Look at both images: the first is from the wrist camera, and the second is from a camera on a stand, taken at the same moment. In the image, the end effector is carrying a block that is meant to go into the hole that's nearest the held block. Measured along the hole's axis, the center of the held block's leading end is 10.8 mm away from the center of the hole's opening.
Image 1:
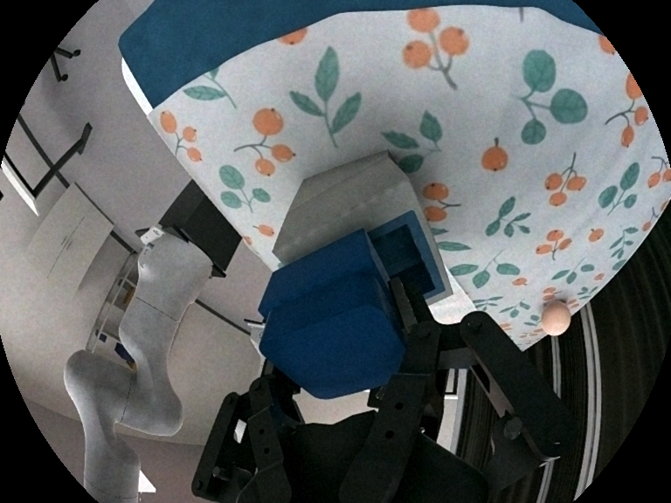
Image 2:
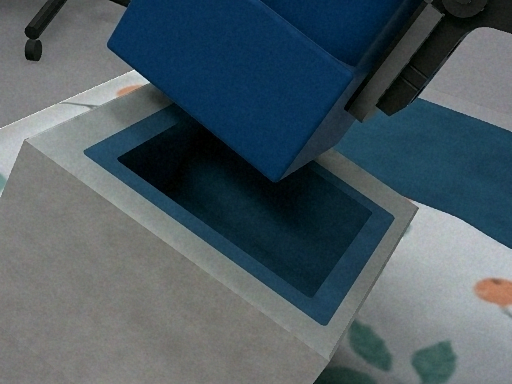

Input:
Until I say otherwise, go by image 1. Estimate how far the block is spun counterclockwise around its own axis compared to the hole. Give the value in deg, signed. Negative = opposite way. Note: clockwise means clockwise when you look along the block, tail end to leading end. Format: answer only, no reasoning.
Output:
-2.7
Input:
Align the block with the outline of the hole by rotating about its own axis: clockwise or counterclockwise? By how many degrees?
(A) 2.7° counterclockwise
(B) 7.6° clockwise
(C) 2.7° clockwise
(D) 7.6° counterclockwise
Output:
A
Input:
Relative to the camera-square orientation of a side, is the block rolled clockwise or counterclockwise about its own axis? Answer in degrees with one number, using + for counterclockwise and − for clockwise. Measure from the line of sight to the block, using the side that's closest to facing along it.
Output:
26.9
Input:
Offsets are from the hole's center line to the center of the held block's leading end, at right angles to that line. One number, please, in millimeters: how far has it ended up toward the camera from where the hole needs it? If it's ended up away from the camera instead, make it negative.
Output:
+7.0 mm
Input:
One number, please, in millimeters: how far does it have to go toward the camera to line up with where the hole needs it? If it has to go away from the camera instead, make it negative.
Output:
-7.0 mm
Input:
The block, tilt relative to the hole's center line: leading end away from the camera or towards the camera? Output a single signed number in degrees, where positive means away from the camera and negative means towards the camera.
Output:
6.9
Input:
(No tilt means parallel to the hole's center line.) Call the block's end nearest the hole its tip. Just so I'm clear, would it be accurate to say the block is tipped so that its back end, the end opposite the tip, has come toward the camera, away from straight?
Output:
Yes
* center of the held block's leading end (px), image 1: (339, 288)
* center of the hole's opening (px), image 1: (381, 279)
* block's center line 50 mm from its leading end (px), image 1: (341, 349)
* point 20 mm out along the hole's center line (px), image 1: (386, 300)
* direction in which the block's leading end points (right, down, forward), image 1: [0.00, -0.46, 0.89]
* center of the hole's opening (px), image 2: (256, 188)
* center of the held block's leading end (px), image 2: (230, 100)
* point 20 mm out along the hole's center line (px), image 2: (288, 135)
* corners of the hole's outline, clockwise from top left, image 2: (115, 158), (214, 102), (373, 212), (311, 299)
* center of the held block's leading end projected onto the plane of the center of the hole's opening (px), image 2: (215, 127)
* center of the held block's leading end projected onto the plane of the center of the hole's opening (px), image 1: (339, 277)
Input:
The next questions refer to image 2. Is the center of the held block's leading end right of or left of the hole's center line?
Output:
left
